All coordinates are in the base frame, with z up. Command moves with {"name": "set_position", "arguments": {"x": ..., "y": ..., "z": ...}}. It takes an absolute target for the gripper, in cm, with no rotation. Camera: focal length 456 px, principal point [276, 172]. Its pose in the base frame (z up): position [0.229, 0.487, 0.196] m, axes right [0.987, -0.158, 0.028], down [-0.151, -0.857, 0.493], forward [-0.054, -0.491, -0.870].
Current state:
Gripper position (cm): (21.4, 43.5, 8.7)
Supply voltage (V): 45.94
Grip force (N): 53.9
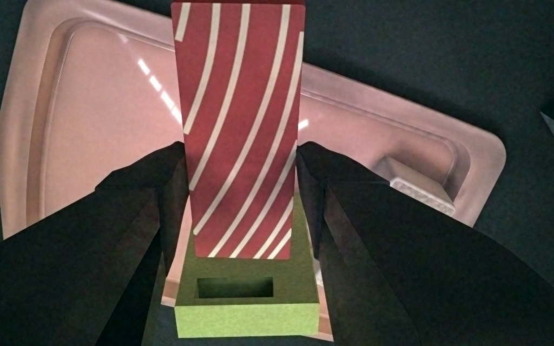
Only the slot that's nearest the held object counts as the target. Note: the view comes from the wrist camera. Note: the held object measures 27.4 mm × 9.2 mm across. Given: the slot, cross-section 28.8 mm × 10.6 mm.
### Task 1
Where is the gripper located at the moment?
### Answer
(21.4, 43.5, 8.7)
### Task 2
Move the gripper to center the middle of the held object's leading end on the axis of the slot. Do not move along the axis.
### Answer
{"name": "set_position", "arguments": {"x": 20.9, "y": 43.6, "z": 6.8}}
